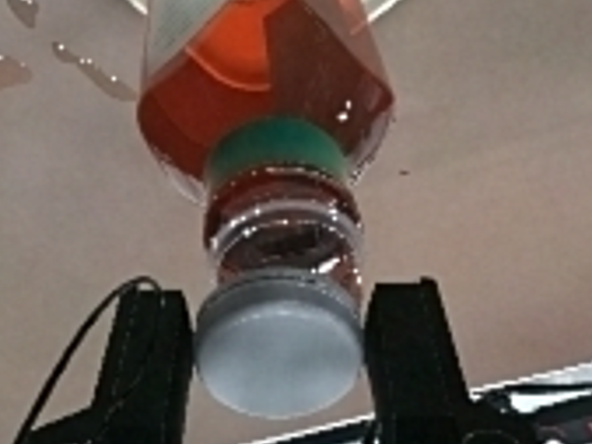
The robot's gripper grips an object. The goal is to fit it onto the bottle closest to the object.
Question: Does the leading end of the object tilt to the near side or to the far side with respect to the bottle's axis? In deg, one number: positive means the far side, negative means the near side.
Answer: 4

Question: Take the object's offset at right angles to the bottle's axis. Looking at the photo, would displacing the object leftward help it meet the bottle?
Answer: No

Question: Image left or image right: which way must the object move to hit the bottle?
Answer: Image right

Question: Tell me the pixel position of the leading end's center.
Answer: (278, 329)

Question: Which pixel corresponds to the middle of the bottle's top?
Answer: (291, 303)

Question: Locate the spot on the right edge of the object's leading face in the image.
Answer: (362, 323)

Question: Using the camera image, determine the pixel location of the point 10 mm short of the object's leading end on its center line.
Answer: (279, 361)

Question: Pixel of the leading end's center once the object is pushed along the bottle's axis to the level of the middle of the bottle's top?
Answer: (276, 310)

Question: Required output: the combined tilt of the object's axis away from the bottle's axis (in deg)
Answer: 6
